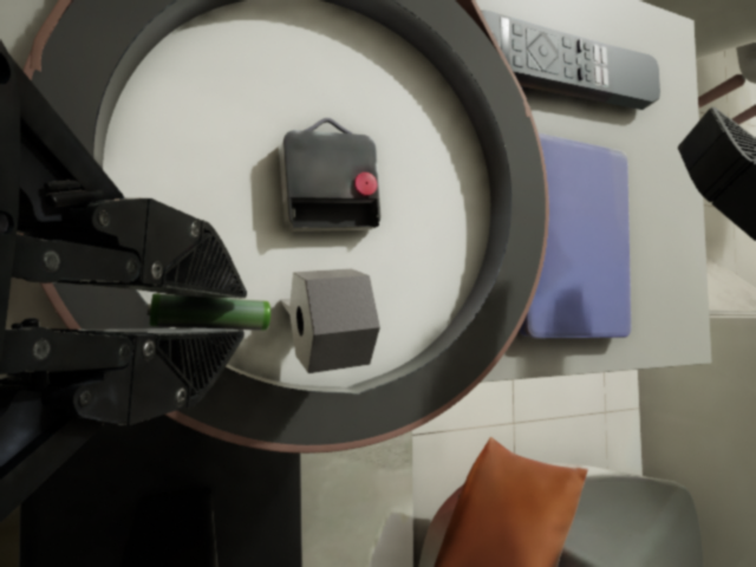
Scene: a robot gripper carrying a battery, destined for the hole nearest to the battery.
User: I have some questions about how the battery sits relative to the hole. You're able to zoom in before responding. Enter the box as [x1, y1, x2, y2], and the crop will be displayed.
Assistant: [150, 200, 360, 410]
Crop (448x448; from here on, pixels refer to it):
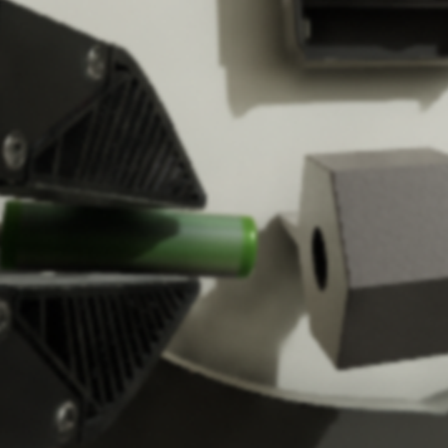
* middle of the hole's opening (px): (319, 258)
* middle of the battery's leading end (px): (251, 247)
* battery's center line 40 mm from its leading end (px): (51, 236)
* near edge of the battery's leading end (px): (259, 246)
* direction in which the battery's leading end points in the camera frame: [0.90, 0.09, 0.44]
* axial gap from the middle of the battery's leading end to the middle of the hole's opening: 15 mm
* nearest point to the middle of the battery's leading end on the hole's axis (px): (253, 265)
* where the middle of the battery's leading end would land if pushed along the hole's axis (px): (318, 241)

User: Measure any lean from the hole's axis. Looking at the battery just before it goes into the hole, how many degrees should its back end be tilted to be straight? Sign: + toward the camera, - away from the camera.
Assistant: -4°

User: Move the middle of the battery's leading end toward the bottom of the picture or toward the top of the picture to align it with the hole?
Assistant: down

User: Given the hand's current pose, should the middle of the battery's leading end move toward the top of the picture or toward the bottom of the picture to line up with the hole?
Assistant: down
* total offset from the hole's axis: 4 mm
